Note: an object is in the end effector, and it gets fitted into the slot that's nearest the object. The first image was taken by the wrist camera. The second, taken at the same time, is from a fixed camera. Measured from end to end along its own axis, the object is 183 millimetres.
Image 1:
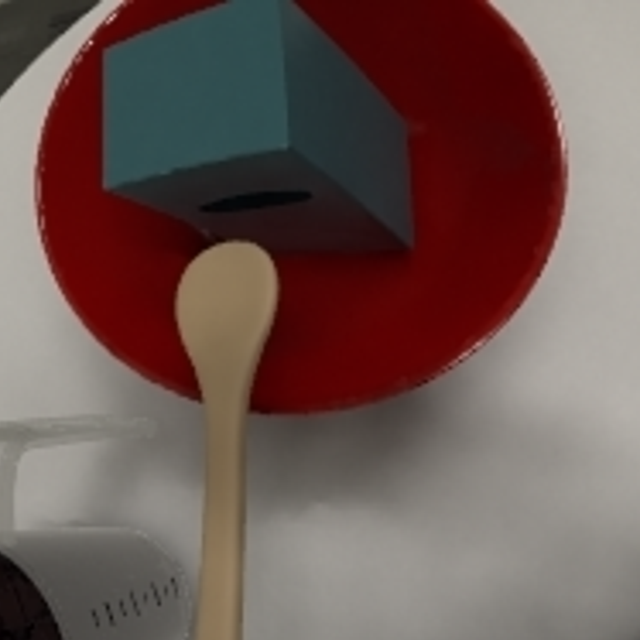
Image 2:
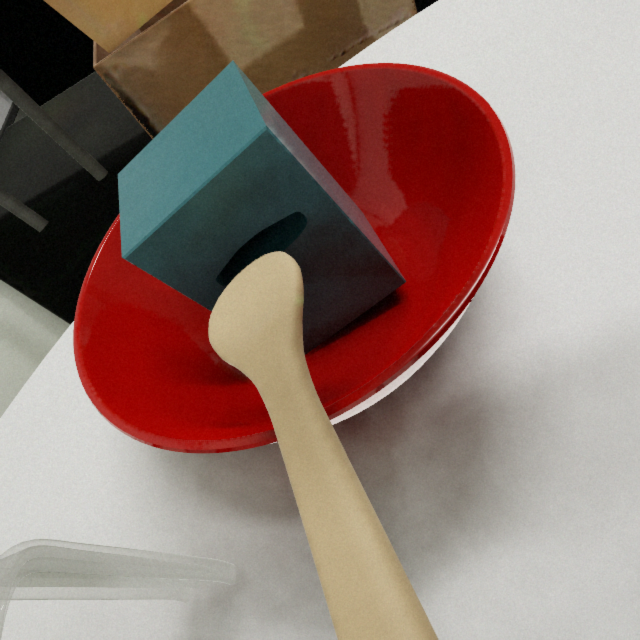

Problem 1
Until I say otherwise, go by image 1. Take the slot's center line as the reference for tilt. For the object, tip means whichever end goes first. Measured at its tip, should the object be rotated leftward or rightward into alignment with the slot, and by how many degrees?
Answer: Rightward, 2°
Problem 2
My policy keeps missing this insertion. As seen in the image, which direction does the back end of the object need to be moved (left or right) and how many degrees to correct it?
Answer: Left, 2 degrees
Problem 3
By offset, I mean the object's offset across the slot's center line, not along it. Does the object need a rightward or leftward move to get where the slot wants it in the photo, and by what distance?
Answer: Rightward, 8 mm
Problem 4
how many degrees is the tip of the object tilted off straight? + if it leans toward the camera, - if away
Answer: -13°
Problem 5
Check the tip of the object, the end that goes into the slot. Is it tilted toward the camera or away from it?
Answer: Away from it
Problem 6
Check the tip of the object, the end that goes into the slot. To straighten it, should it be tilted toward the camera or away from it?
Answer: Toward the camera
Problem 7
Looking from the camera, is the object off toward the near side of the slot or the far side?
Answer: Near side
